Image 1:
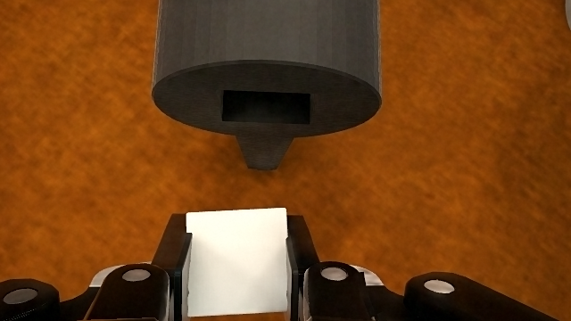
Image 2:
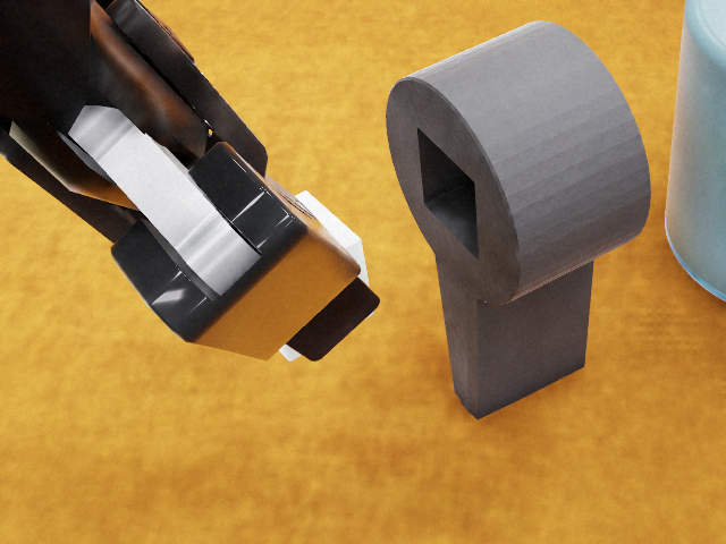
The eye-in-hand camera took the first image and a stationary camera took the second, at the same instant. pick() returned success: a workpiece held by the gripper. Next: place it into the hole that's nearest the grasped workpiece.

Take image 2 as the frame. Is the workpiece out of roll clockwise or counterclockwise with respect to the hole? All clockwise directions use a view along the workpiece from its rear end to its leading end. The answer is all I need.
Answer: Counterclockwise
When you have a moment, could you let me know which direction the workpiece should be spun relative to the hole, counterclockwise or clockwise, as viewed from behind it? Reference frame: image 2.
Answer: Clockwise
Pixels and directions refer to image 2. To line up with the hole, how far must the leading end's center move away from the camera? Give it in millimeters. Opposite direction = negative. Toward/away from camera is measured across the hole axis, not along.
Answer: -10.6
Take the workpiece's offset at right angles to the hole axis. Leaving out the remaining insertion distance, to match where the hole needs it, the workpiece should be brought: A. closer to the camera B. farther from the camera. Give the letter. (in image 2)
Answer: A
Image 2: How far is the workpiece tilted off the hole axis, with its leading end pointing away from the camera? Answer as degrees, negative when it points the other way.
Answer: 2.8
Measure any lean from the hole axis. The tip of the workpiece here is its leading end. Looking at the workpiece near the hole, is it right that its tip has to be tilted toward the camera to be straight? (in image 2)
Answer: Yes
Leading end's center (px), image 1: (240,215)
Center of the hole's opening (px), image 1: (267,108)
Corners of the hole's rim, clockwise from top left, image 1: (215,89), (321,94), (309,124), (222,121)
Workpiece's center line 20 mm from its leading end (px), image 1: (242,293)
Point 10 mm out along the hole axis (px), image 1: (266,145)
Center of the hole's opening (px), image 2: (448,194)
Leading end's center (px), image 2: (340,251)
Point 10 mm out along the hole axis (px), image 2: (412,210)
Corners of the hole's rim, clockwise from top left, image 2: (416,126), (474,182), (479,261), (424,204)
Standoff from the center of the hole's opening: 27.0 mm
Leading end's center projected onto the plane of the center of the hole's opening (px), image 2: (436,207)
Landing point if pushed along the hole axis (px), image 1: (243,118)
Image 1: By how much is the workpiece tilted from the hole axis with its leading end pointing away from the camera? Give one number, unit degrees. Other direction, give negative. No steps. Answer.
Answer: -0.2
